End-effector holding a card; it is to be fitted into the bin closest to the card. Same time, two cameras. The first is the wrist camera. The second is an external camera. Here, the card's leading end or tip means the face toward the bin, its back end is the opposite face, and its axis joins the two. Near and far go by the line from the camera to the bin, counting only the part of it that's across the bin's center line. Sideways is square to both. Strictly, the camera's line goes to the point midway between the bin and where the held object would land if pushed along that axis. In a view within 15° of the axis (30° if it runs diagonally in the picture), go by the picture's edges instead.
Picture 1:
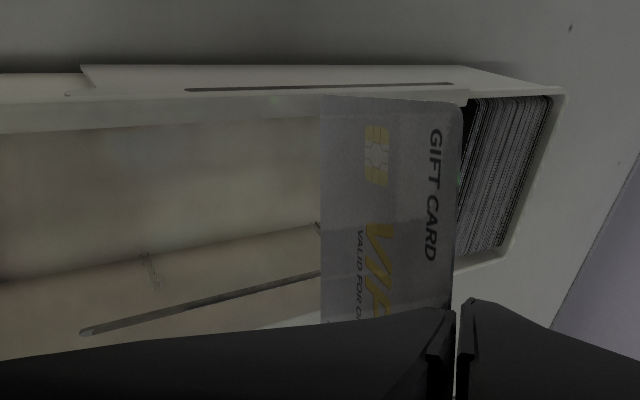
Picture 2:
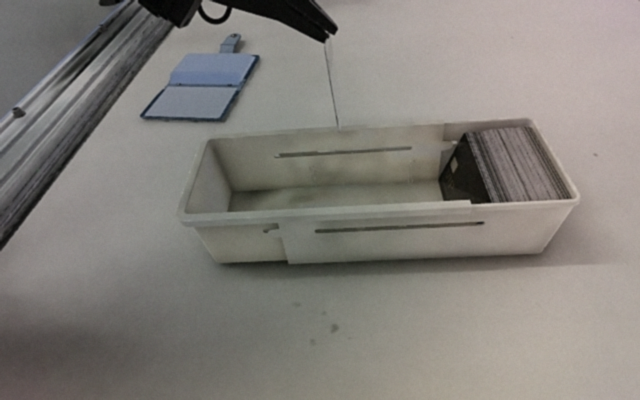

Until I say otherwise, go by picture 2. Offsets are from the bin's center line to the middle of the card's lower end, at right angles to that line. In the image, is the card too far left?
Yes

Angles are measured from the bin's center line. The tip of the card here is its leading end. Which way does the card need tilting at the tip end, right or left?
Left

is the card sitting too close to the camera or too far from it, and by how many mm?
too far from the camera, 16 mm

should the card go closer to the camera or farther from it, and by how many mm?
closer to the camera, 16 mm

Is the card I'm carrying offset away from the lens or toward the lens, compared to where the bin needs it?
It's offset away from the lens.

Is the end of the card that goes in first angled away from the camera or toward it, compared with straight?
toward

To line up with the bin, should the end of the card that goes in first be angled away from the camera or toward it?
away
